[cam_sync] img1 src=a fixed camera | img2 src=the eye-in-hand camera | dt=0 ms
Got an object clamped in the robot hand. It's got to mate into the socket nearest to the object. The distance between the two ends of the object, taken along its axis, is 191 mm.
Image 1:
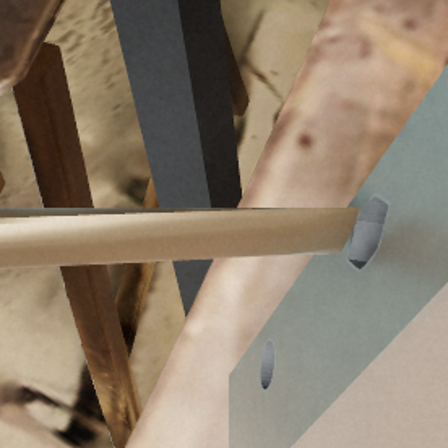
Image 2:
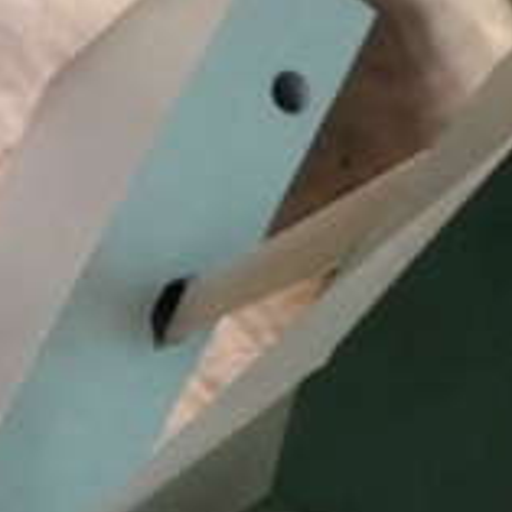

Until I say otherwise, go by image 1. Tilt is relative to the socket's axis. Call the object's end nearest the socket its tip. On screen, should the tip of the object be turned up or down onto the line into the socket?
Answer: down

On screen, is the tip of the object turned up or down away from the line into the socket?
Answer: up

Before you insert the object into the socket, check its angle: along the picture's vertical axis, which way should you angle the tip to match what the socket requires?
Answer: Down

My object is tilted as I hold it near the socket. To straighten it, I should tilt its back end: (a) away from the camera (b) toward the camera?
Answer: b

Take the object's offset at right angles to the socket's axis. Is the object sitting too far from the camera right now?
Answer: No

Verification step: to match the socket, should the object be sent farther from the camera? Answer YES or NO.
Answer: YES
